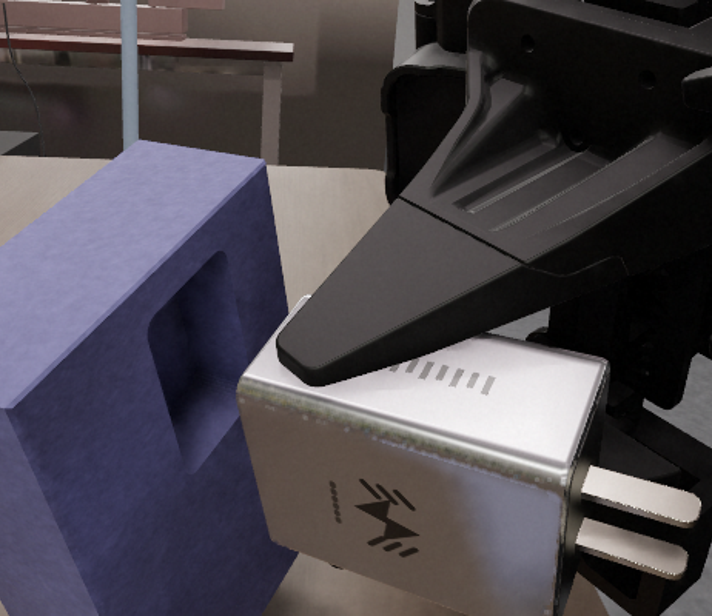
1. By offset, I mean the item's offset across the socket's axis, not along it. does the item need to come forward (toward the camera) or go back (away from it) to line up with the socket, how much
back, 12.9 mm

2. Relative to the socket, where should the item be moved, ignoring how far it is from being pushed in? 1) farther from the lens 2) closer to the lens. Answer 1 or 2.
1

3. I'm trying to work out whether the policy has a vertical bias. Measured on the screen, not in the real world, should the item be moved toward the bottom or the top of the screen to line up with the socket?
Top

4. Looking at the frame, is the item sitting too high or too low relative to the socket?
Too low

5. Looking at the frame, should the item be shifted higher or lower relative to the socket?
Higher
